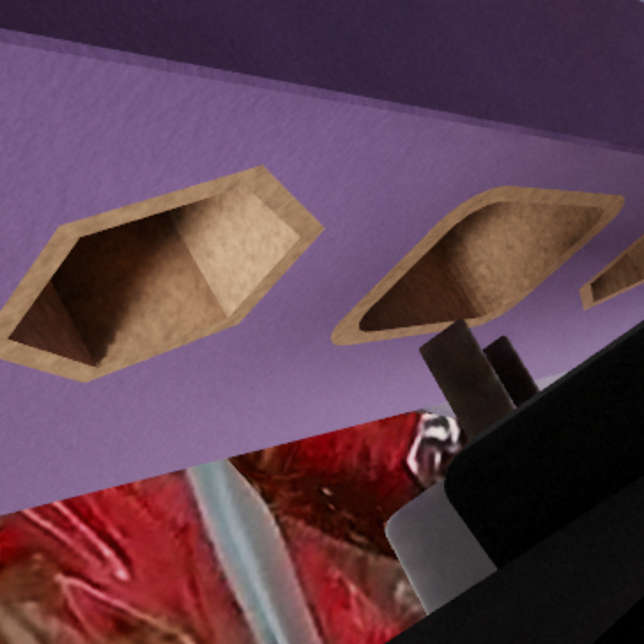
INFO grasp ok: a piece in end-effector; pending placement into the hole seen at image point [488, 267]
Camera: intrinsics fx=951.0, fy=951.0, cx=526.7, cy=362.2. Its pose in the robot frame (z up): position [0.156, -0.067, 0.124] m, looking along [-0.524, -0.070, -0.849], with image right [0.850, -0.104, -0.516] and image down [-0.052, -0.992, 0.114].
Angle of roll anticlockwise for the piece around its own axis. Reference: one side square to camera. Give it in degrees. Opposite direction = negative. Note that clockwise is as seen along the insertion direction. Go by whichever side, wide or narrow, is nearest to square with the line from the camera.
17
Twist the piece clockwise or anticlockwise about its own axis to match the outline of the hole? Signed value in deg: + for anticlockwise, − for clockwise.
16
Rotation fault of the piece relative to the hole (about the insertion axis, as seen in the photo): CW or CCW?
CW
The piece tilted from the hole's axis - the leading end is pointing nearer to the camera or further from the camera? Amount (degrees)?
further, 4°
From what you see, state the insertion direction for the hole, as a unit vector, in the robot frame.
[-0.52, 0.85, 0.00]
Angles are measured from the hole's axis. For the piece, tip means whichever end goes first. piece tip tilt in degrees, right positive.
2
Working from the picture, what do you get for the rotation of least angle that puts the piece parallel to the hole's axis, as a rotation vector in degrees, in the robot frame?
[4, 2, -1]
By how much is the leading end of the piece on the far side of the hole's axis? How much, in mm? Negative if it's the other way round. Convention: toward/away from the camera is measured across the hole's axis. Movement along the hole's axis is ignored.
-21.0
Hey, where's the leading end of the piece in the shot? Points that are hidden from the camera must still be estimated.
(464, 341)
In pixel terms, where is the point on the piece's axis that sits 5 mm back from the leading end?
(485, 377)
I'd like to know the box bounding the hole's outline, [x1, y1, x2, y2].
[342, 199, 615, 335]
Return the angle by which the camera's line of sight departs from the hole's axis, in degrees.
72°
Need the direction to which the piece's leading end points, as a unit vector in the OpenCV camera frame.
[-0.49, -0.82, 0.28]
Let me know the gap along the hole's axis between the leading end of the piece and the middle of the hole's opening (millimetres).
12.9 mm
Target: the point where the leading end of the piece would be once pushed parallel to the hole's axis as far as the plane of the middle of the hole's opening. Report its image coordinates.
(407, 251)
